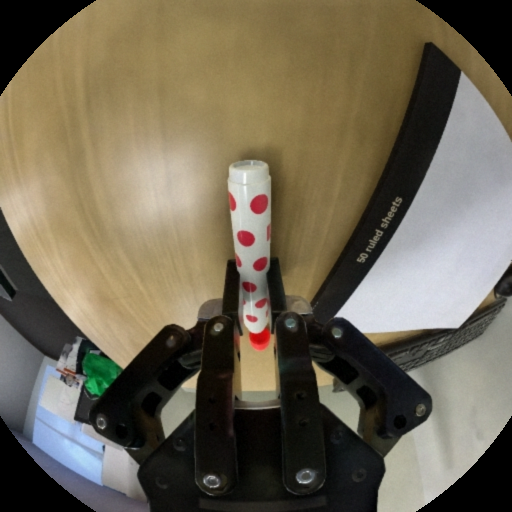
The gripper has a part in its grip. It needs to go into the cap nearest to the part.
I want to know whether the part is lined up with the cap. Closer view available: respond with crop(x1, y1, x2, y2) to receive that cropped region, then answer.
crop(220, 270, 320, 370)
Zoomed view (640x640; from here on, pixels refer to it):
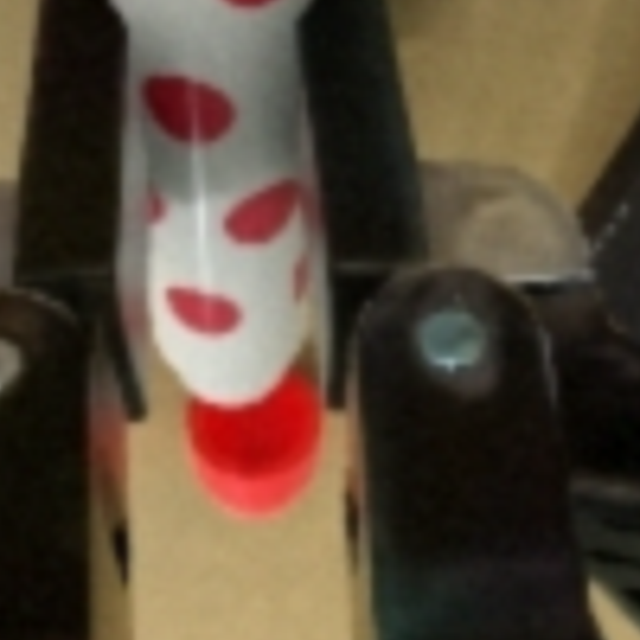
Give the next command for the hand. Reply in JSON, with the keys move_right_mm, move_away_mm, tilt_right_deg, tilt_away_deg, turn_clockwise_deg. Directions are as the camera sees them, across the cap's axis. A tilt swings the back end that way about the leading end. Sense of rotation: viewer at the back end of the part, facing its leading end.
{"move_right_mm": 2.4, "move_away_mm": 1.9, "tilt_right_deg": 0, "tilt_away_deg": 0, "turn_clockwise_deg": 0}
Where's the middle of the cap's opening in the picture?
(254, 418)
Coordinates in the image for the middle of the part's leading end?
(233, 389)
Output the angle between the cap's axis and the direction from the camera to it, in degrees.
28°
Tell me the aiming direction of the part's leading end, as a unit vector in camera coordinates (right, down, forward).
[0.03, 0.76, 0.65]
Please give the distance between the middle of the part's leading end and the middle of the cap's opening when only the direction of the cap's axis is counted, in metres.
0.0114 m
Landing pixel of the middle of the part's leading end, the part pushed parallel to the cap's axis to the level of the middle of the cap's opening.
(236, 432)
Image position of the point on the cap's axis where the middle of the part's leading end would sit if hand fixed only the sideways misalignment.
(253, 375)
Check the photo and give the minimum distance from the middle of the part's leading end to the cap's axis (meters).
0.0030 m
